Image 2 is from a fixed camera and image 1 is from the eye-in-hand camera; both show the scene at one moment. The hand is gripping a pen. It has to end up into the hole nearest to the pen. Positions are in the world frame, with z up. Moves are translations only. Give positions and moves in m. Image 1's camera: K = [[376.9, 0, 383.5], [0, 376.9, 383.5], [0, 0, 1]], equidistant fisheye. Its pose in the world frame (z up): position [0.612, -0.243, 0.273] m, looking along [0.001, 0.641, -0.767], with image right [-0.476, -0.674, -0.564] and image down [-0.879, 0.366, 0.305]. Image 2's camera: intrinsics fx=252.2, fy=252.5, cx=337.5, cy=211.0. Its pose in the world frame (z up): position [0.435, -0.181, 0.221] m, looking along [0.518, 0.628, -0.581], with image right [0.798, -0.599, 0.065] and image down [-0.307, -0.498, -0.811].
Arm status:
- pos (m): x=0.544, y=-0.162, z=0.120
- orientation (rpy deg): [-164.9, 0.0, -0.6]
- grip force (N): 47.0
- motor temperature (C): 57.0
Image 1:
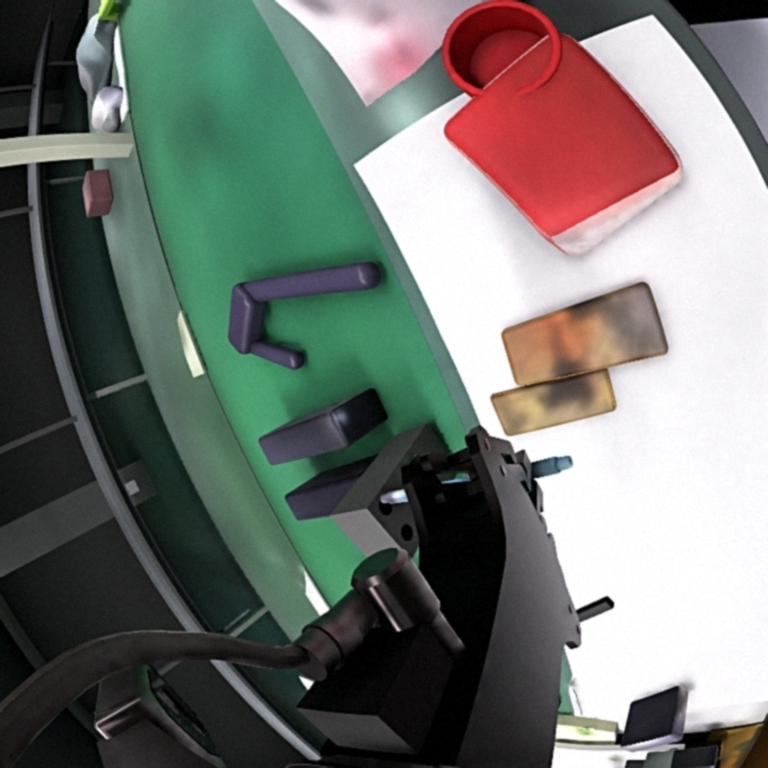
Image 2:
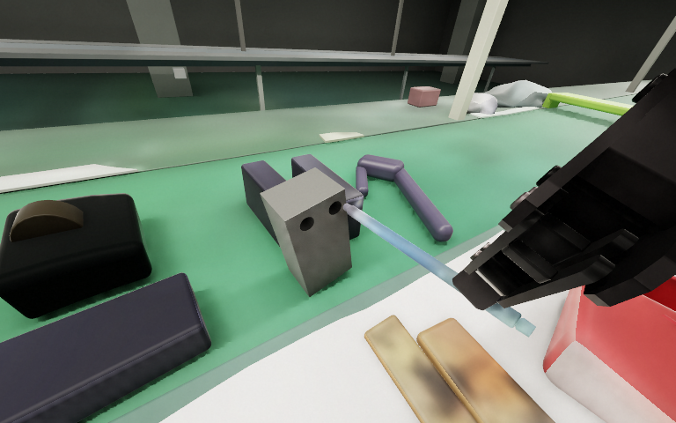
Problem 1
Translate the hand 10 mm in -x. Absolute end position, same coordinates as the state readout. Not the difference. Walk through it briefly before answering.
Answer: Now at x=0.544, y=-0.162, z=0.120
Move by x=-0.010, y=0.000, z=0.000
x: 0.544 - 0.010 = 0.534
y: -0.162 + 0.000 = -0.162
z: 0.120 + 0.000 = 0.120
Final answer: x=0.534, y=-0.162, z=0.120

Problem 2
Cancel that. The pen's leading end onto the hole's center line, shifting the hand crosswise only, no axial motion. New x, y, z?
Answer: x=0.537, y=-0.162, z=0.118

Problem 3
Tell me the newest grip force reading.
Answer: 47.0 N
